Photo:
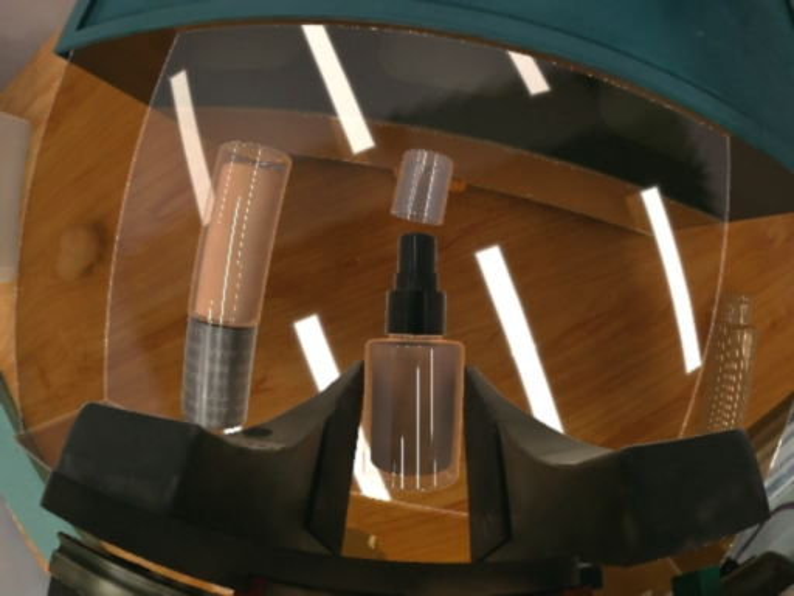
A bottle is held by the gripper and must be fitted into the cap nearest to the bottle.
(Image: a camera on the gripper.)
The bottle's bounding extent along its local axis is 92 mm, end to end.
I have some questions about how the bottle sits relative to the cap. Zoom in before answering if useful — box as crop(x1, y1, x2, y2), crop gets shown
crop(310, 130, 550, 370)
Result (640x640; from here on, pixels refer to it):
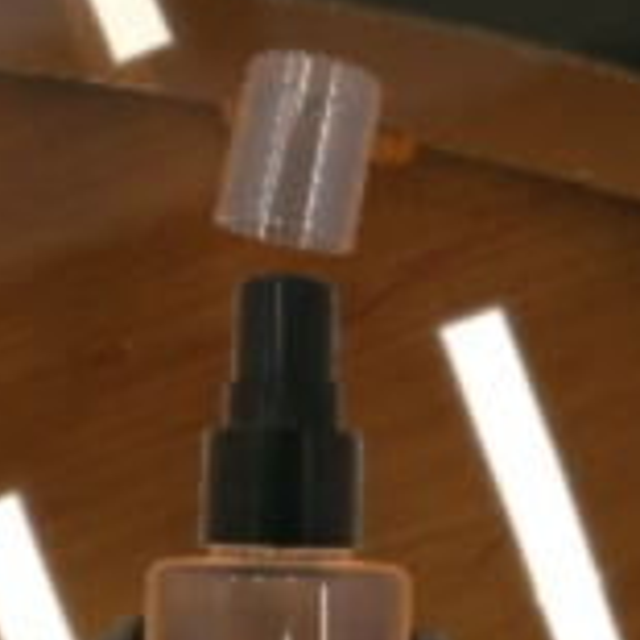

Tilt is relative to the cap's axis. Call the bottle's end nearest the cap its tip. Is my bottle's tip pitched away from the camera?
Yes.

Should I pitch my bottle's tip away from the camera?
No.

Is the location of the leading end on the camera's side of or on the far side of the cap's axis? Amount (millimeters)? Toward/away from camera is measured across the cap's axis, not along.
Unclear from this view: somewhere between 3.0 mm to the camera's side and 14.0 mm to the far side. A closer look or another angle would help.

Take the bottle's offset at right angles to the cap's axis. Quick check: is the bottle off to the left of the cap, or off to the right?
It's off to the right.

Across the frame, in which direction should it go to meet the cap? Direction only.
left

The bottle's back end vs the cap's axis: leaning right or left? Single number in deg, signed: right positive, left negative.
+10.4
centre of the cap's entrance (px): (282, 235)
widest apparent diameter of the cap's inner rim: 127 px
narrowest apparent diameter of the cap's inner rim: 18 px
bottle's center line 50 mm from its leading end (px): (277, 637)
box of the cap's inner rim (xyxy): [221, 218, 345, 250]
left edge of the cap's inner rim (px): (220, 222)
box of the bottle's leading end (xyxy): [235, 272, 336, 299]
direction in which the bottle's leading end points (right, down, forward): [0.03, -0.99, 0.11]
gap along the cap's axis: 6.2 mm
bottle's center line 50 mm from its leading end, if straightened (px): (215, 620)
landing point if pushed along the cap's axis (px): (294, 244)
